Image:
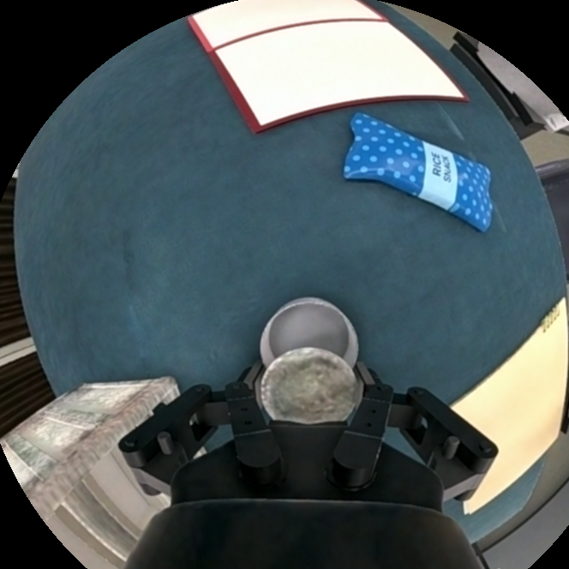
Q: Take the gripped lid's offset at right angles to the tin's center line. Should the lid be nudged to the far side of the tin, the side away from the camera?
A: No
